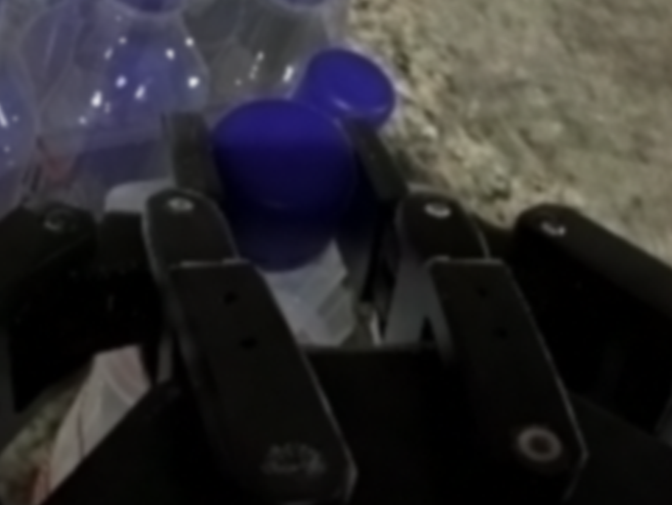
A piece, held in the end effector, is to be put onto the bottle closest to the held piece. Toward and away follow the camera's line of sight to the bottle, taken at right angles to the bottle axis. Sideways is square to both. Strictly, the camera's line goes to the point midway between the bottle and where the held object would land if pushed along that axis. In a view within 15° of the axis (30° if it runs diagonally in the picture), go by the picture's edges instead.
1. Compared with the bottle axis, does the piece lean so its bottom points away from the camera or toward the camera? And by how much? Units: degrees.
away, 10 degrees
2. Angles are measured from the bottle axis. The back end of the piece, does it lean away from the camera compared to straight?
No
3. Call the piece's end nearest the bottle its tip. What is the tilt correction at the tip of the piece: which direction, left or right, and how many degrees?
Left, 9°
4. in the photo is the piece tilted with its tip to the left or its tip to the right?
right
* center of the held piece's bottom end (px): (266, 212)
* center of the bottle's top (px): (307, 303)
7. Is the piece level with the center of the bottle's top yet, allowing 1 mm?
no
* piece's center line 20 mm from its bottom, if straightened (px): (306, 147)
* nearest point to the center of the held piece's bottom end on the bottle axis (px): (343, 258)
